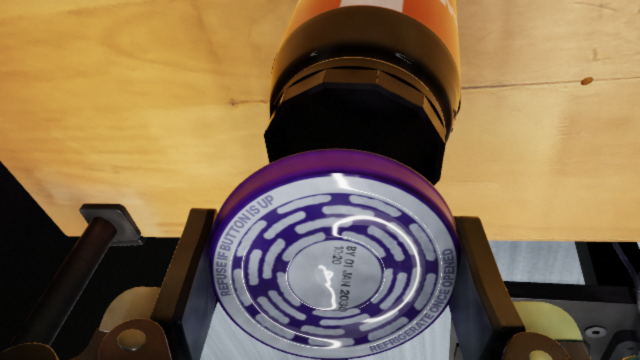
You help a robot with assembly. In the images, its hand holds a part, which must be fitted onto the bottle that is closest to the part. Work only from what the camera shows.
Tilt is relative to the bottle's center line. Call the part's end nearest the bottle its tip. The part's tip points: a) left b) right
a
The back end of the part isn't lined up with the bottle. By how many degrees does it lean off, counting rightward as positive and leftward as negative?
+8°
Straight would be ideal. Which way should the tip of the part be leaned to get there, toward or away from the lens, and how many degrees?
Toward the lens, 15°
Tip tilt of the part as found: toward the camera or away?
As found, the tip is tilted 15° away from the camera.
